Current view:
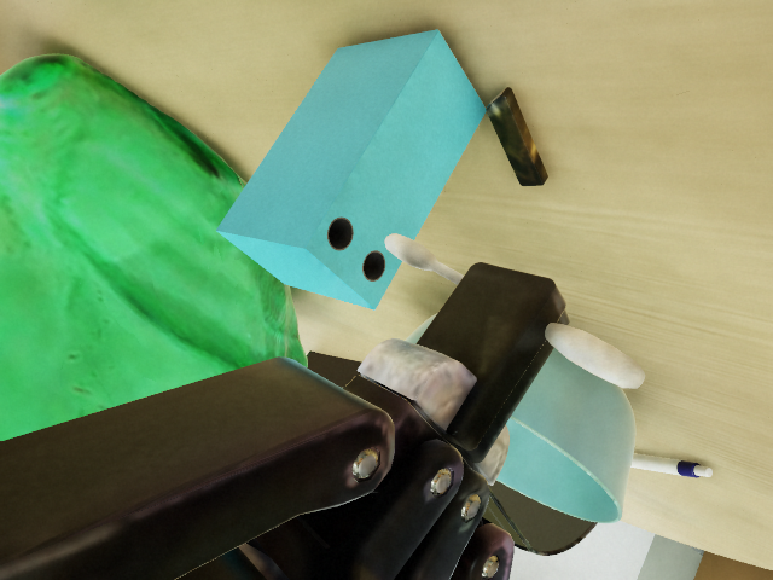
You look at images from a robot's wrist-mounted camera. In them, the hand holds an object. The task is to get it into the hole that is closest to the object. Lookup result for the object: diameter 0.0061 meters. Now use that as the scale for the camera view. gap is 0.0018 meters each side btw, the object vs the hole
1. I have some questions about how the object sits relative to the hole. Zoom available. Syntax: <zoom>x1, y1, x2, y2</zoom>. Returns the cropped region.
<zoom>230, 160, 470, 400</zoom>
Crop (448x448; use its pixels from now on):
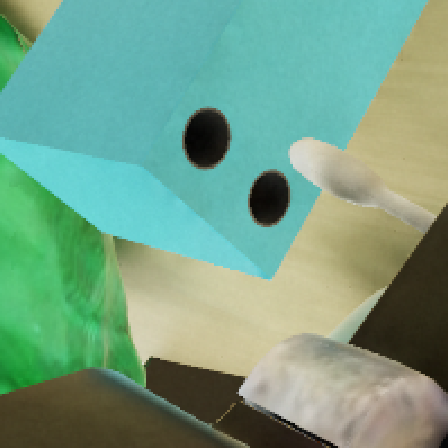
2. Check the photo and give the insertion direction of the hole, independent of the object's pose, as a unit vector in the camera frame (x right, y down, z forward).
[-0.69, -0.17, 0.70]
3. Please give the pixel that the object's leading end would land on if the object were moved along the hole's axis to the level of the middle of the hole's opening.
(180, 131)
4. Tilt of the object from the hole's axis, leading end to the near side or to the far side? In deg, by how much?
Far side, 9 deg
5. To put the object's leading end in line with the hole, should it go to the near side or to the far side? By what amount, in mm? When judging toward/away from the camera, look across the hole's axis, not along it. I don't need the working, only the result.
Far side, 6.0 mm
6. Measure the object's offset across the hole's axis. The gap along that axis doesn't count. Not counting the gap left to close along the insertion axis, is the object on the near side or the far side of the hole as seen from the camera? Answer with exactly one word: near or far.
near
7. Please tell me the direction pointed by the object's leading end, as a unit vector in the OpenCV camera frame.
[-0.52, -0.36, 0.77]
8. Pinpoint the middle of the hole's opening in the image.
(207, 138)
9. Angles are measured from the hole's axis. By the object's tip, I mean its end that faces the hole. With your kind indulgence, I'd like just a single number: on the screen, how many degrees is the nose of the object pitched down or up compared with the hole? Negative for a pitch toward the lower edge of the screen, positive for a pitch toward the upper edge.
+12°
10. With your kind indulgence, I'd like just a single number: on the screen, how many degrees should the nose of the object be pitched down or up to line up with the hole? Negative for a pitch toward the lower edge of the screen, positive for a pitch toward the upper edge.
-12°
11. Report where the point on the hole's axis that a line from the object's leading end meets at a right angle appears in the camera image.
(323, 157)
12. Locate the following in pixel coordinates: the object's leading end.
(296, 149)
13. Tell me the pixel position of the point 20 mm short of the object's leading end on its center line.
(374, 193)
